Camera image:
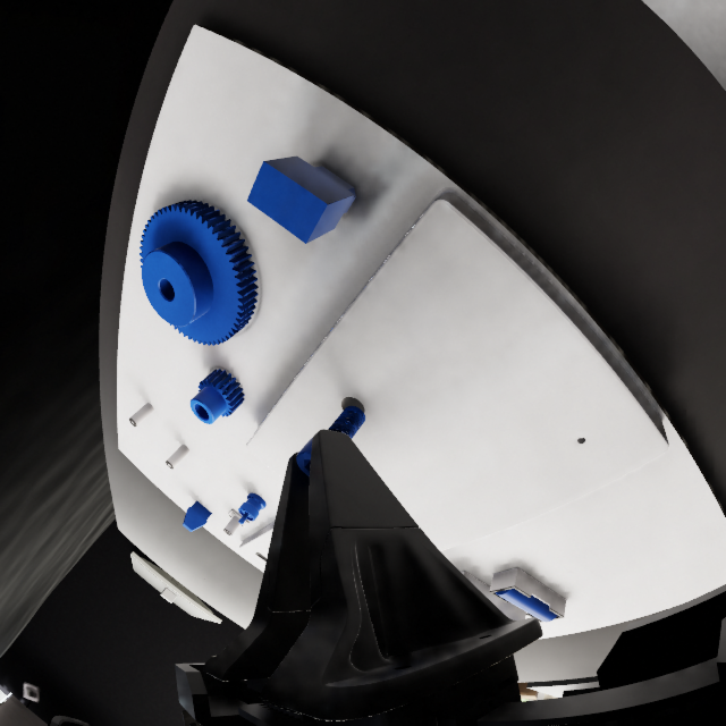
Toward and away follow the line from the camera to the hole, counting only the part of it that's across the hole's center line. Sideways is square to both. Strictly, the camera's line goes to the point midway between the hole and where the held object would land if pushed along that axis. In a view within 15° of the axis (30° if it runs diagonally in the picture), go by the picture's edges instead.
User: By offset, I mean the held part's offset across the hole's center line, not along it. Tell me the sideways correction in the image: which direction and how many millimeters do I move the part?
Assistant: Left, 2 mm

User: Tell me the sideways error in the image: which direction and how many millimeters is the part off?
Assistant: Right, 2 mm

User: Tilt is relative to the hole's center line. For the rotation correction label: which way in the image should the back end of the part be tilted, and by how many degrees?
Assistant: Right, 4°

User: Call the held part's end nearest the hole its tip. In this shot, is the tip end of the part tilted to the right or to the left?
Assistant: It's tilted to the right.

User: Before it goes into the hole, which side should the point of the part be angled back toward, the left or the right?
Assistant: It should be angled back toward the left.
